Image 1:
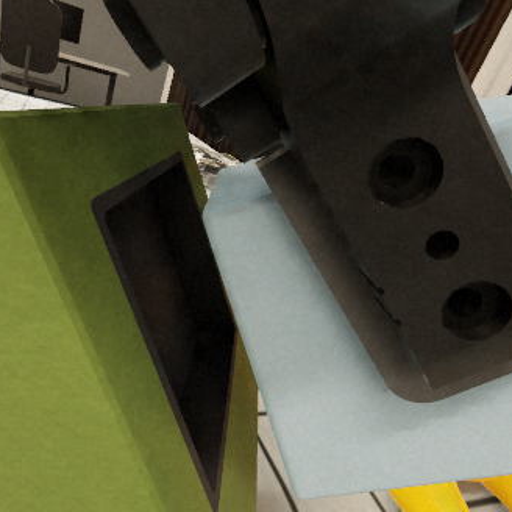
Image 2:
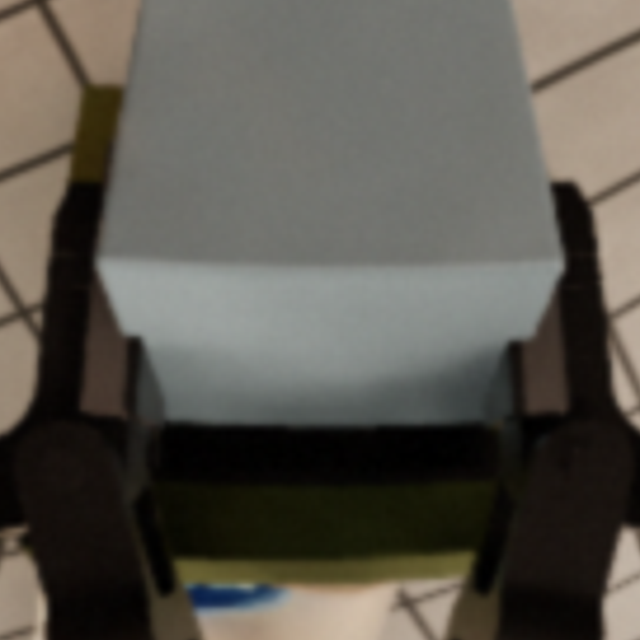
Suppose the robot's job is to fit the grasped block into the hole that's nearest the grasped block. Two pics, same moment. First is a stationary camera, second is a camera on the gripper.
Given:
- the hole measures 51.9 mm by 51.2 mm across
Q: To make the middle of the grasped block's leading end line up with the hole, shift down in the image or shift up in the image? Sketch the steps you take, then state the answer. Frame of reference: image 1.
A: Leading end at (247, 298), hole at (194, 293)
Gap along the axis ≈ 10.6 mm
Pushed straight in, it lands at (198, 308)
Its miss has a component of 15.6 px down in the image
Scale that way ≈ 4.78 px/mm
Offset = 15.6 / 4.78 = 3.3 mm
=> up
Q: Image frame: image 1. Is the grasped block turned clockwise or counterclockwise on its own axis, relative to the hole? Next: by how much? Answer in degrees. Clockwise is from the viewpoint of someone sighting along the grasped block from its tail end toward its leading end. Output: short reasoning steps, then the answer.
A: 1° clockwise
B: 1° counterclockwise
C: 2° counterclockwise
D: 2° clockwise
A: Across its leading end, its midline runs from (210, 182) to (278, 399)
Matched to the hole, that would run from (209, 183) to (278, 397)
So it's rolled about 2° clockwise
=> D
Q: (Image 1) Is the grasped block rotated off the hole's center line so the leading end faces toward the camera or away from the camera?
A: toward
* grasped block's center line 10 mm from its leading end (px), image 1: (295, 287)
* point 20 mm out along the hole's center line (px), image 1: (289, 273)
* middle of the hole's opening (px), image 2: (316, 330)
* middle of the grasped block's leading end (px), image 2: (324, 284)
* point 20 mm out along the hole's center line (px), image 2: (327, 275)
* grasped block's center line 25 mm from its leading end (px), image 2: (325, 204)
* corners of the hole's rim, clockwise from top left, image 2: (169, 199), (449, 203), (486, 466), (152, 470)
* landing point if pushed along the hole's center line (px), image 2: (318, 312)
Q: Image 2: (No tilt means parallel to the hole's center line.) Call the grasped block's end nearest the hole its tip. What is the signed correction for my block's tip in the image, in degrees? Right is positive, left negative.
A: -4°
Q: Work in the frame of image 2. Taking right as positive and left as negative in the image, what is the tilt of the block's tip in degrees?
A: 4°
